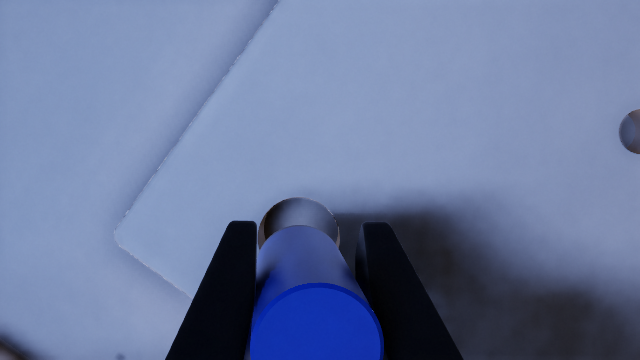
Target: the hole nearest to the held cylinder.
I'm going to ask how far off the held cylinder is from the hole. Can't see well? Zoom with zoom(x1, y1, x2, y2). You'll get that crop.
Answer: zoom(180, 130, 410, 360)
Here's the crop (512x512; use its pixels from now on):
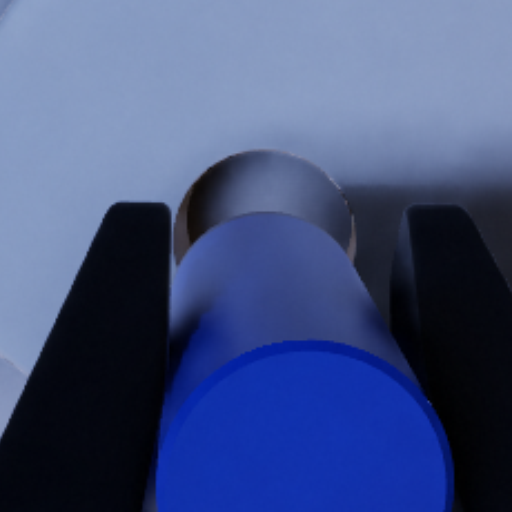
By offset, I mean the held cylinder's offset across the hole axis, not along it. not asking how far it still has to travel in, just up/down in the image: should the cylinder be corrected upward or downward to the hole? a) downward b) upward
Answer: b
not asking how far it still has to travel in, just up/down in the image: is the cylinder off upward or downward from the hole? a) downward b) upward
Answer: a
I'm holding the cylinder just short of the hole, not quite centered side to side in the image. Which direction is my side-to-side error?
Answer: Rightward.
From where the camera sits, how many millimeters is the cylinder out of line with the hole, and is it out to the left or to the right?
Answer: 0.7 mm, to the right
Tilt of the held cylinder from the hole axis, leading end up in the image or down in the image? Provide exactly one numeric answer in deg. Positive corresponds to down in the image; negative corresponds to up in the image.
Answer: 0
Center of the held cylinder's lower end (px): (265, 305)
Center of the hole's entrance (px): (264, 240)
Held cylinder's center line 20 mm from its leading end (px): (277, 359)
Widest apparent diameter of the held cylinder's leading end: 192 px
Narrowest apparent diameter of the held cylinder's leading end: 188 px
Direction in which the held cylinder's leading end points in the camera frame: [-0.07, -0.08, 0.99]
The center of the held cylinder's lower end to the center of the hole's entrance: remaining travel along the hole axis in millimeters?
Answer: Unclear when looking along the axis: probably 3 to 19 mm. A side view would help.
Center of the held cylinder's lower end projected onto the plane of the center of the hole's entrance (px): (271, 276)
